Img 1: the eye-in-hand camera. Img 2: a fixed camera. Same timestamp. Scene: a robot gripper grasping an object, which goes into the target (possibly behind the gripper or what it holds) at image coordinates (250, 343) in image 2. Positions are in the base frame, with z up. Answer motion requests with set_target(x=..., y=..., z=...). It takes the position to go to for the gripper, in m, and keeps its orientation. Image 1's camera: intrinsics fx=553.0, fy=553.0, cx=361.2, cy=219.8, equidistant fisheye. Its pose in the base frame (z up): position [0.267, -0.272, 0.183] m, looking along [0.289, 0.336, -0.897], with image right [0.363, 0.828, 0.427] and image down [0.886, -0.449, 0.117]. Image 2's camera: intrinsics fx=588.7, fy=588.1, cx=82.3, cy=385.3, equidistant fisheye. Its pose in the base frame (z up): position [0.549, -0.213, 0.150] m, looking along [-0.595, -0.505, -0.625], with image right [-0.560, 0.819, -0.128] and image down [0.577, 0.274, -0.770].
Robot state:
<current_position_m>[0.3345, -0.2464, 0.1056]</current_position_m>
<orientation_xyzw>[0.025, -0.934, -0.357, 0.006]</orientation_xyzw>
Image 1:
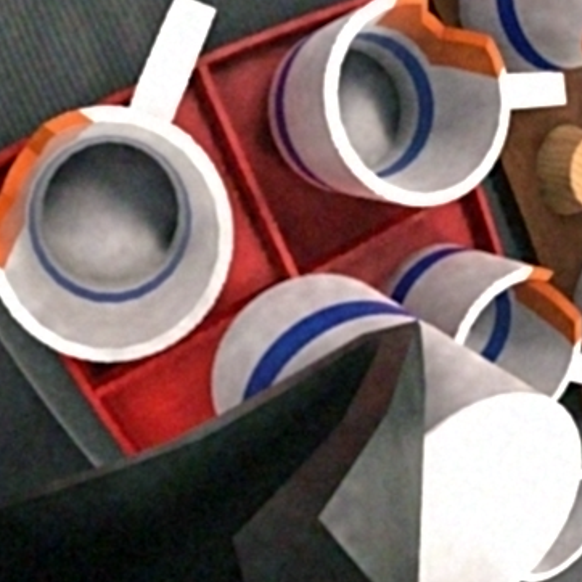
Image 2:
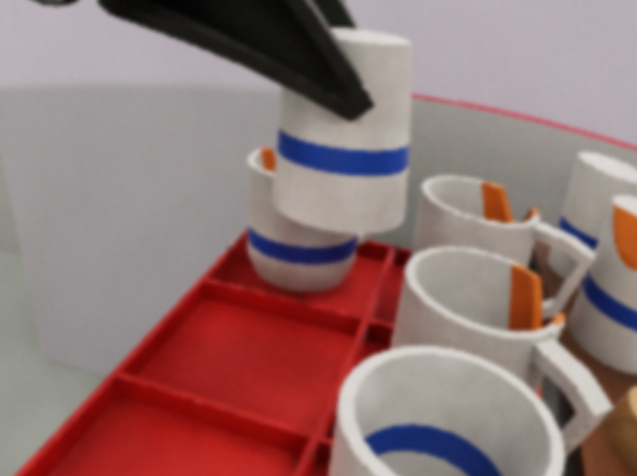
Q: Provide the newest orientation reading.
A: [0.025, -0.934, -0.357, 0.006]
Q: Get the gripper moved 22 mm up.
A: set_target(x=0.3345, y=-0.2464, z=0.1276)
